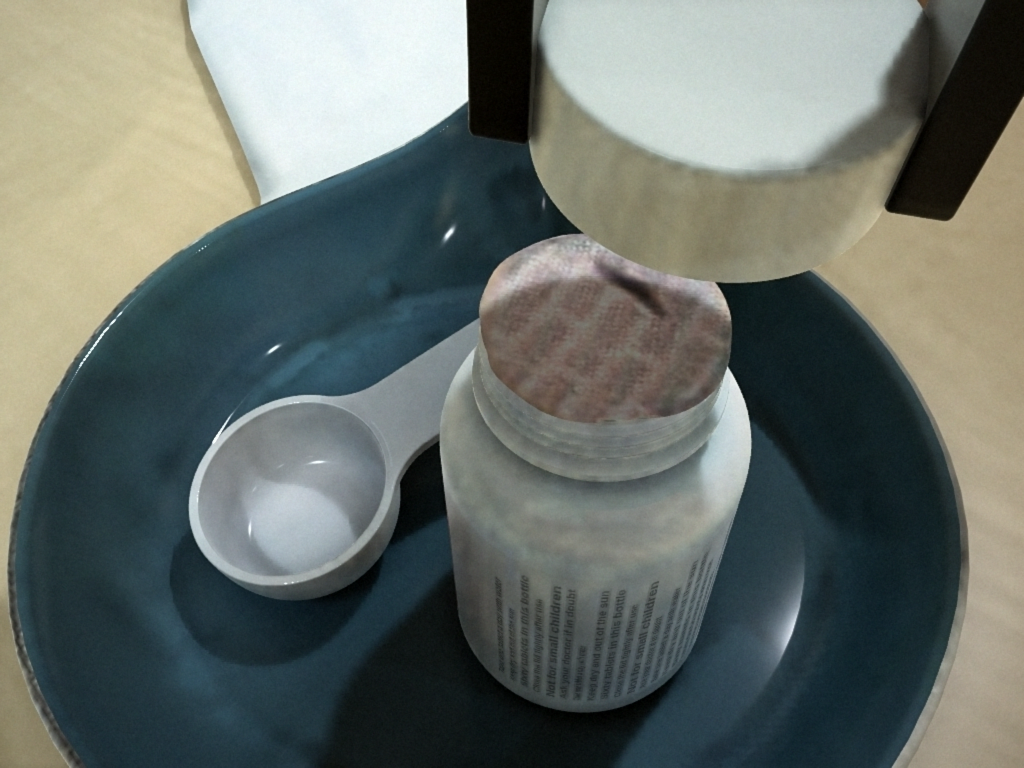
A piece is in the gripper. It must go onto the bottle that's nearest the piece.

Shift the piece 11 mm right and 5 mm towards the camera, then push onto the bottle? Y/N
No. That move goes the wrong way. Swing the piece's rear end 3° left and 6° away from the camera, pivoting on its bottom. Move the piece 11 mm left and 5 mm towards the camera. Then slide it straight on.
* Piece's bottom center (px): (709, 141)
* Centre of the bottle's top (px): (602, 320)
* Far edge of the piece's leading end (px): (722, 25)
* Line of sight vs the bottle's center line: 42°
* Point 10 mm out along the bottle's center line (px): (606, 271)
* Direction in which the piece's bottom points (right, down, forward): [-0.03, 0.54, 0.84]
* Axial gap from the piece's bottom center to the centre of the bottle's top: 30 mm
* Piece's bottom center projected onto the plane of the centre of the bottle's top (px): (679, 306)
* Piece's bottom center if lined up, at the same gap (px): (617, 156)
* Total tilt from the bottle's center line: 6°
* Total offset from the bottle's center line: 12 mm
